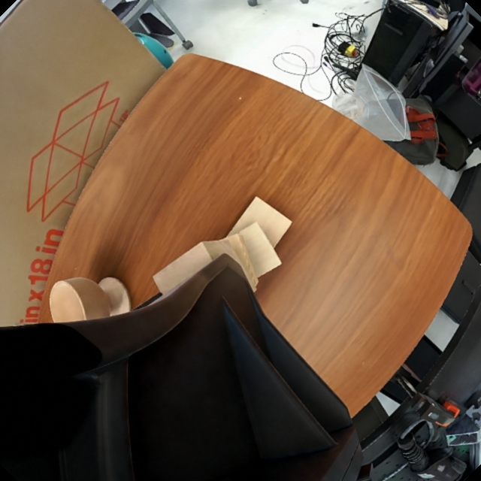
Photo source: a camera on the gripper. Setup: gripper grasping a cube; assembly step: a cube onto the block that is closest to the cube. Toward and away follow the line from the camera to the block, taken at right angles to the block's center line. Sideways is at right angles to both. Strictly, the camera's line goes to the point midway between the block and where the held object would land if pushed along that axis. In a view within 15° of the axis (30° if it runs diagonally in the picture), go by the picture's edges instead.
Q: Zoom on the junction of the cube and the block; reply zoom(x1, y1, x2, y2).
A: zoom(140, 170, 300, 330)
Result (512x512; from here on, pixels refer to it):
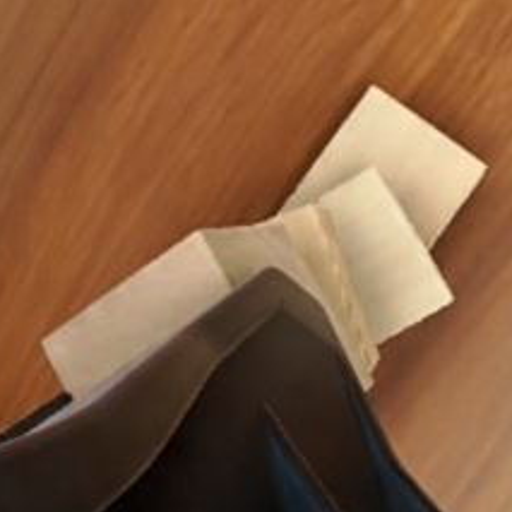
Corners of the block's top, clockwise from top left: (156, 260), (314, 201), (374, 373), (212, 423)
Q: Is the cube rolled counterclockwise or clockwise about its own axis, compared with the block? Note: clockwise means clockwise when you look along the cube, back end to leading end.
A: Counterclockwise
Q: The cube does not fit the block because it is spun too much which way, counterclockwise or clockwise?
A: counterclockwise
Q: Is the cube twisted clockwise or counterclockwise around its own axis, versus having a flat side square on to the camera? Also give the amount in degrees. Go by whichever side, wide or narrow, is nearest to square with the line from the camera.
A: Counterclockwise, 3°
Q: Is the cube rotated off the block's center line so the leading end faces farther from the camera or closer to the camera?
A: Closer
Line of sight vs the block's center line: 15°
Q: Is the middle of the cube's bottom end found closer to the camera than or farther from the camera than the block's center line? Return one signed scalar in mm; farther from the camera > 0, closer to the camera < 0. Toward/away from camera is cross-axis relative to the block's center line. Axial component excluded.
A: 2.7
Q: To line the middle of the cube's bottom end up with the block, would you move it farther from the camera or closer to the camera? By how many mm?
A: Closer, 2.7 mm
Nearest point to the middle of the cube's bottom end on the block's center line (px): (257, 317)
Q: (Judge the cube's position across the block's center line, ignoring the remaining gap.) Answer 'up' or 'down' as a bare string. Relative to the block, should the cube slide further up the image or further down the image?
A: up
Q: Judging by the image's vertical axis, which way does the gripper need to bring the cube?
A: Up
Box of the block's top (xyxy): [156, 201, 374, 423]
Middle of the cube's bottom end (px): (253, 346)
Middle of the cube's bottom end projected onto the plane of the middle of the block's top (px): (257, 344)
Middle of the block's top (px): (261, 315)
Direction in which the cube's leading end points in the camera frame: [0.30, -0.04, 0.95]
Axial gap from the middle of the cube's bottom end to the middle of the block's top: 2.7 mm
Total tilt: 9°
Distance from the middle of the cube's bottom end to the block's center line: 4.9 mm
